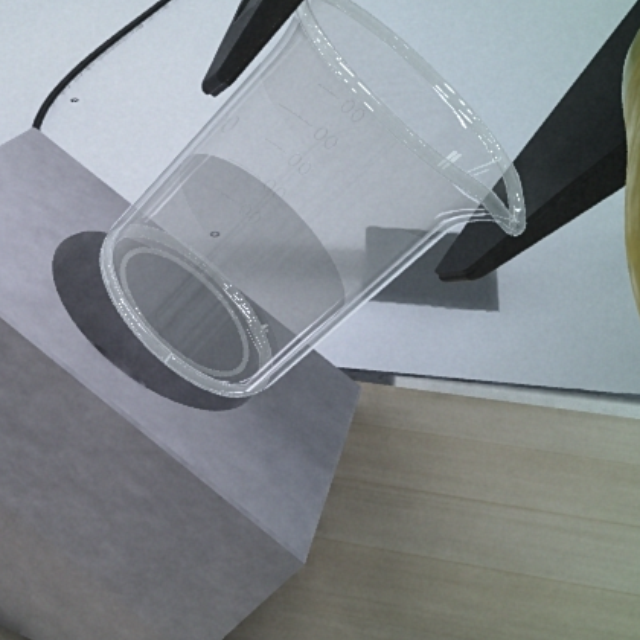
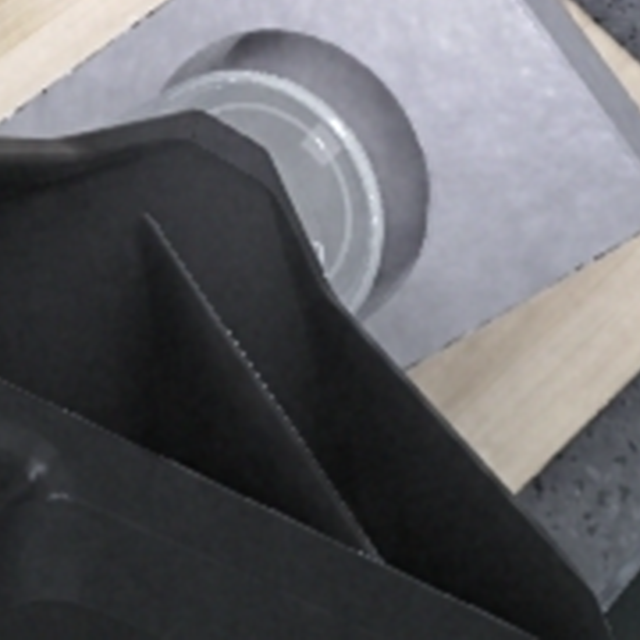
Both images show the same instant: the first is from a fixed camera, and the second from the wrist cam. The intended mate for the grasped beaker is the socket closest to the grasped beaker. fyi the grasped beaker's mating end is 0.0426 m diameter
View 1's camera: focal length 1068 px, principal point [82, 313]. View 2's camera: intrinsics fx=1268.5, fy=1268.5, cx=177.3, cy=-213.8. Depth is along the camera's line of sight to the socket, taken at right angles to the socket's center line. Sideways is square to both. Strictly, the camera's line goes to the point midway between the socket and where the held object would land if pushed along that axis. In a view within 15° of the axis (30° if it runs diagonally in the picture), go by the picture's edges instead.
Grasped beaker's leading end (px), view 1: [182, 313]
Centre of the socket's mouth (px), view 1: [157, 315]
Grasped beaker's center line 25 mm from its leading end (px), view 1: [270, 227]
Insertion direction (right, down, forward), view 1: [-0.51, 0.68, 0.52]
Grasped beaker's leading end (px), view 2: [256, 202]
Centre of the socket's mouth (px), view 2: [278, 181]
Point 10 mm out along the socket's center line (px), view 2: [258, 197]
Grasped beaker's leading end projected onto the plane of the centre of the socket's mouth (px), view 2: [263, 196]
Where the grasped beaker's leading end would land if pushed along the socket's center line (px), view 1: [172, 325]

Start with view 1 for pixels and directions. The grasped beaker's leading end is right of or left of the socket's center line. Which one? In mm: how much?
3.4 mm right

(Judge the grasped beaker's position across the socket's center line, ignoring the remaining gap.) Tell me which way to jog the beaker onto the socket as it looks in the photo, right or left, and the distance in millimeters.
Left, 3.4 millimeters
